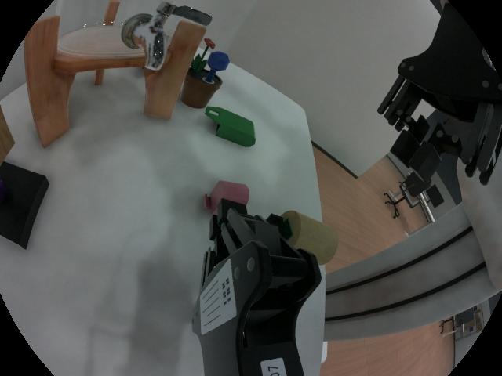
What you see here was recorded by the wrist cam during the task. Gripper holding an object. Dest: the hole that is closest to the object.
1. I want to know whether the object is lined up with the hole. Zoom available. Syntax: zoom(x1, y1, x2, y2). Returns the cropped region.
zoom(240, 170, 340, 270)
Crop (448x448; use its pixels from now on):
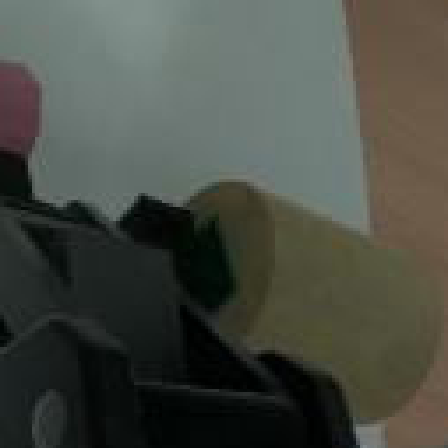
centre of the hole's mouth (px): [198, 278]
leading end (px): [181, 254]
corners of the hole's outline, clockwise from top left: [213, 219], [235, 289], [183, 340], [166, 269]
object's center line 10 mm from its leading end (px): [133, 238]
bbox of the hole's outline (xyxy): [166, 219, 235, 340]
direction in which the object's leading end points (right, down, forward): [0.89, 0.35, 0.29]
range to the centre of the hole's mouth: 14.6 cm
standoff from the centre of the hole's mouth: 2.2 mm
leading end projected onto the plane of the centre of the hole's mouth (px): [191, 257]
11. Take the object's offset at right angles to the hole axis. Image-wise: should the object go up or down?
Down
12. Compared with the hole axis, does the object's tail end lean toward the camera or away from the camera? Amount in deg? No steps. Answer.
away, 2.8°
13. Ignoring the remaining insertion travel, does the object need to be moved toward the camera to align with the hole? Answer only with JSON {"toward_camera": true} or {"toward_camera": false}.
{"toward_camera": true}
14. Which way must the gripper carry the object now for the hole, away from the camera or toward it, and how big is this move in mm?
Toward the camera, 4.6 mm.
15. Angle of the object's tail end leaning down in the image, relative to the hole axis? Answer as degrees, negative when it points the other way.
2.1
